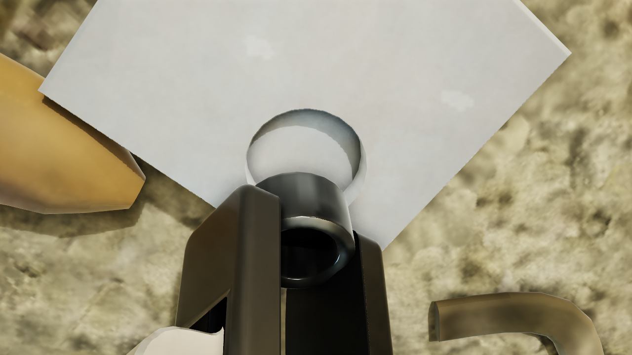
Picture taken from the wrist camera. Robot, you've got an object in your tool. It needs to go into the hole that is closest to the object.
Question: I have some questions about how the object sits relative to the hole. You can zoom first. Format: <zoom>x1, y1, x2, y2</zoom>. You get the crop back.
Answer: <zoom>140, 55, 440, 355</zoom>
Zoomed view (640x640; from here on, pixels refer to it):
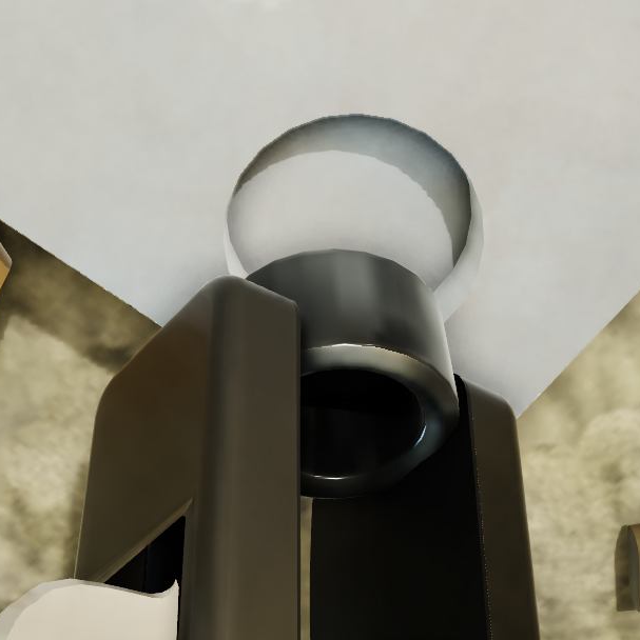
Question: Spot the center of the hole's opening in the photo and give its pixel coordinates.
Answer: x=355, y=240
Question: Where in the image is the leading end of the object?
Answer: x=330, y=327
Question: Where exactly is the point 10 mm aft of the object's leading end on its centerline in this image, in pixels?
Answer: x=339, y=414
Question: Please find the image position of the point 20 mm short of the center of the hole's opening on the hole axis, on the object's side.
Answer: x=374, y=338
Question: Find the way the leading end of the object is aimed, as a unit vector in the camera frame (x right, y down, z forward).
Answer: [-0.10, -0.68, 0.73]
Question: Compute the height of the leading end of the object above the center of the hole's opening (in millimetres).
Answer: 5.5
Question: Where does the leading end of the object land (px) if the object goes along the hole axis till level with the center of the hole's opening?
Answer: x=327, y=302
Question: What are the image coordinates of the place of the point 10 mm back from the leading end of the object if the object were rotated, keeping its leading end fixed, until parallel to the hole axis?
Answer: x=337, y=382
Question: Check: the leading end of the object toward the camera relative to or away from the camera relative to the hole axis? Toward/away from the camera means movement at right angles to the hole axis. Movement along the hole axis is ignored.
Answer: away
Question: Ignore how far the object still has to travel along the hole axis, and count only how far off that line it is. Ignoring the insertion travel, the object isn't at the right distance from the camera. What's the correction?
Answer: Bring it closer to the camera.
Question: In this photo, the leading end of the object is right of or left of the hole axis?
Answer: left
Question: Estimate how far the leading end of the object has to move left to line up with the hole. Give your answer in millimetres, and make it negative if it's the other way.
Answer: -3.5
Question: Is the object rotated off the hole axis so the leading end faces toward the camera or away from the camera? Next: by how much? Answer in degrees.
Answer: 20° toward
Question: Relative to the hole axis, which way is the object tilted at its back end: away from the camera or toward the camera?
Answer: away
